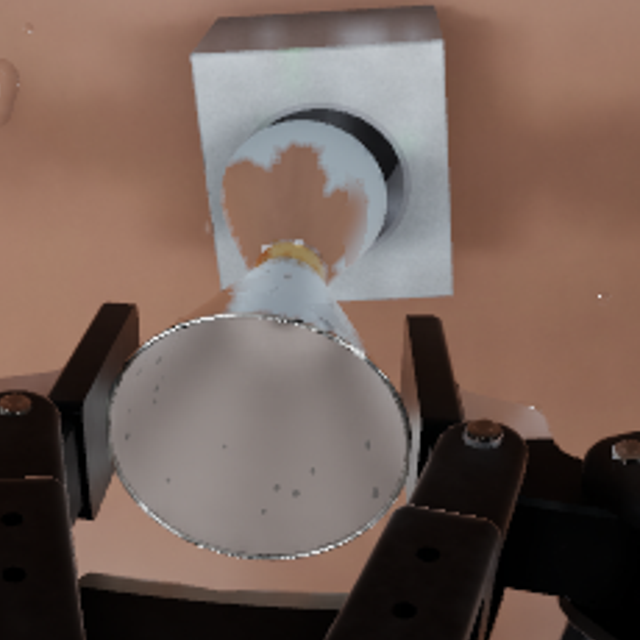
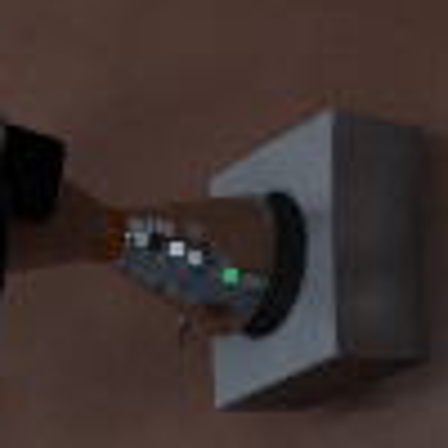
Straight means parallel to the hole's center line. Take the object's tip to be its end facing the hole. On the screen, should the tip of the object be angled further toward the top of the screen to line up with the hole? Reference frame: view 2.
Yes

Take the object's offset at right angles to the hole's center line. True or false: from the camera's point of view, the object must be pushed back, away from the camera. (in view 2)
False

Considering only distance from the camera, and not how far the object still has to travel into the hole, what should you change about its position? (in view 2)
Move it closer to the camera
